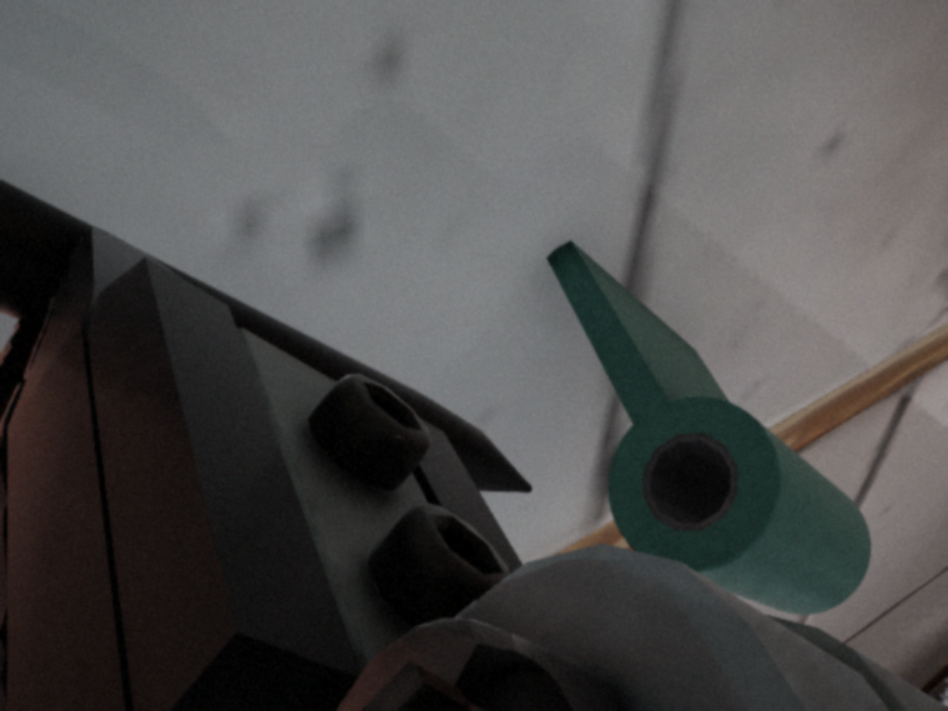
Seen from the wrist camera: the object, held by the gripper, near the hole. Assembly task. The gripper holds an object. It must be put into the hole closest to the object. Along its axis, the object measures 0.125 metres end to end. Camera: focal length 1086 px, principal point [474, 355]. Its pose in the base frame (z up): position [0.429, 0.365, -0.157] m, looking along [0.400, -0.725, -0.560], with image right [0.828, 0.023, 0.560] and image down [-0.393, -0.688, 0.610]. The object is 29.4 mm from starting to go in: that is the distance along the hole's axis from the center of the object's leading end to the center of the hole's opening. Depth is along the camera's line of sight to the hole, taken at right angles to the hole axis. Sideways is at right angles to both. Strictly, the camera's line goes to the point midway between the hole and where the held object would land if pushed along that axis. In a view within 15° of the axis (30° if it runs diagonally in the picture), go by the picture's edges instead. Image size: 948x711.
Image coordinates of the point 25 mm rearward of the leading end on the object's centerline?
[396, 427]
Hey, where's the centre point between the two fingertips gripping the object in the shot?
[96, 286]
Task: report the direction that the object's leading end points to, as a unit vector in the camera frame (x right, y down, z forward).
[0.60, 0.35, 0.72]
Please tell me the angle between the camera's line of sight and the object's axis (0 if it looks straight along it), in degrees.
38
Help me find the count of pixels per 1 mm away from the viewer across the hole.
6.7
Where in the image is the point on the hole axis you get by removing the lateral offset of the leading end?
[606, 433]
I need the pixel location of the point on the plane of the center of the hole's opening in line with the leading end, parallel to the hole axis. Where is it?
[622, 527]
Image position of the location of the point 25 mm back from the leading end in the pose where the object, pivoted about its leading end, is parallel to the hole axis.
[417, 443]
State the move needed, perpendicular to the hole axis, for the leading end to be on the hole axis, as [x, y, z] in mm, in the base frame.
[9.0, 7.3, 2.5]
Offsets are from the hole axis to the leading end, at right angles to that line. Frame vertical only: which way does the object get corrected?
Toward the top
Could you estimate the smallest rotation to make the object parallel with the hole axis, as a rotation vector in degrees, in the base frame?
[6, 5, -2]
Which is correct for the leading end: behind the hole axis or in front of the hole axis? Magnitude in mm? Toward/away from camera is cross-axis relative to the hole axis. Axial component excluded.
6.2 mm behind
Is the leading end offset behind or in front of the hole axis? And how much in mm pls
6.2 mm behind
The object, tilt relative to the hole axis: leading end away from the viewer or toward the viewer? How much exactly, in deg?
8° toward
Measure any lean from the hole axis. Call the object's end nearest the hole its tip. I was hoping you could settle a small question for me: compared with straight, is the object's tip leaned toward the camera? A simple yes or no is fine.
Yes
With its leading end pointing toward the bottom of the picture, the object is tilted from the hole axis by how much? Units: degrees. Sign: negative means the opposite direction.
+1
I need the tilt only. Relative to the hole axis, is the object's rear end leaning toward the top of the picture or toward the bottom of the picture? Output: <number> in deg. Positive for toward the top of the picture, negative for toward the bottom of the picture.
+1
